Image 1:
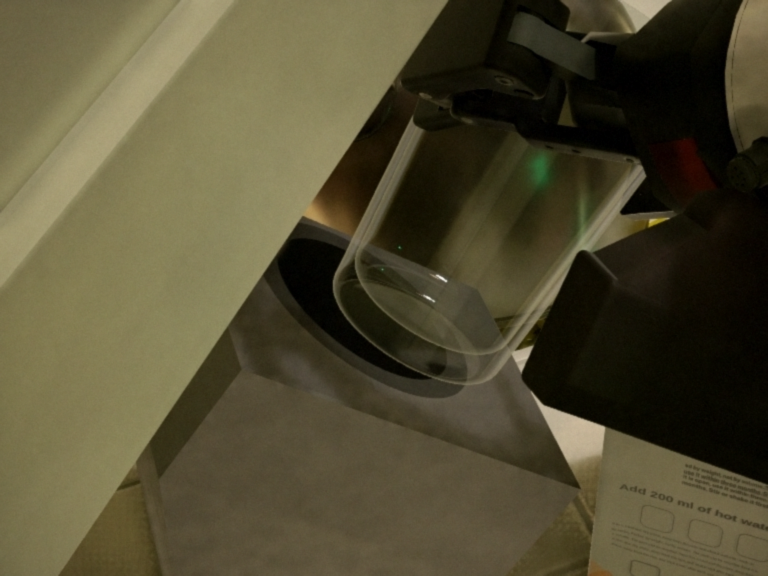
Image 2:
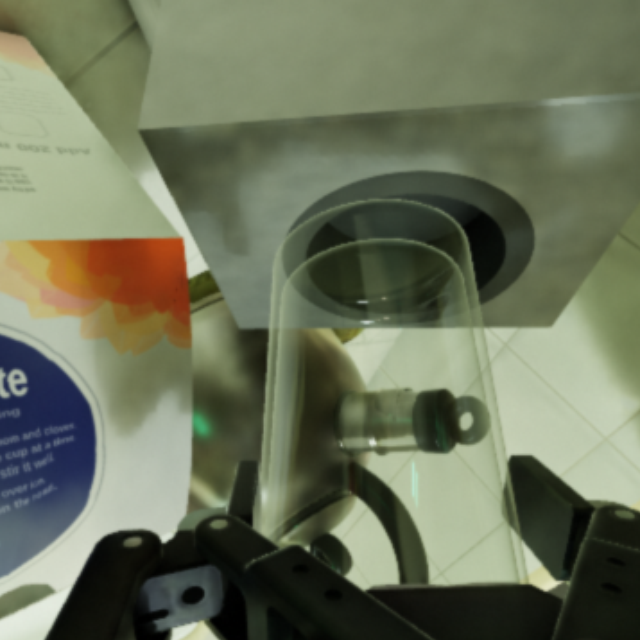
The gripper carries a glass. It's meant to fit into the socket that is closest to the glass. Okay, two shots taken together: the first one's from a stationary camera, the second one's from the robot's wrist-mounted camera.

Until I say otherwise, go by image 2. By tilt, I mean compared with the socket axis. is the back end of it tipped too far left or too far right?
right

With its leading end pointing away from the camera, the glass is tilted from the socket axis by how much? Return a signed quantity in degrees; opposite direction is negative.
-4

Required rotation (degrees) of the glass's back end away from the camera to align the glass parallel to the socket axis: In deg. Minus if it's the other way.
-4

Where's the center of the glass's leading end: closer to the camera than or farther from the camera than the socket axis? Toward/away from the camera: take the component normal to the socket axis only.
Closer

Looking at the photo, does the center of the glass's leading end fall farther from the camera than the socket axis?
No

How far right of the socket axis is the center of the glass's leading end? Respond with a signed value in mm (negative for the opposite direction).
-12.7

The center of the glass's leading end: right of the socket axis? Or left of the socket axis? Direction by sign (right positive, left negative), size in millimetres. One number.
-12.7
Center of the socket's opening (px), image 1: (363, 307)
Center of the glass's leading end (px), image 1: (412, 330)
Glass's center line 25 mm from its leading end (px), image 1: (445, 275)
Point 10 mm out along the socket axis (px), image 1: (378, 287)
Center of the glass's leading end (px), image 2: (367, 257)
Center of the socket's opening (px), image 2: (401, 265)
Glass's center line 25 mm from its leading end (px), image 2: (371, 321)
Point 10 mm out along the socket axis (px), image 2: (401, 287)
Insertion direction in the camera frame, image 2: [0.08, -0.97, 0.24]
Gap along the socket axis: 6.6 mm
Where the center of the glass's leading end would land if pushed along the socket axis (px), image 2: (368, 241)
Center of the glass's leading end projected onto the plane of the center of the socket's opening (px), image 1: (401, 343)
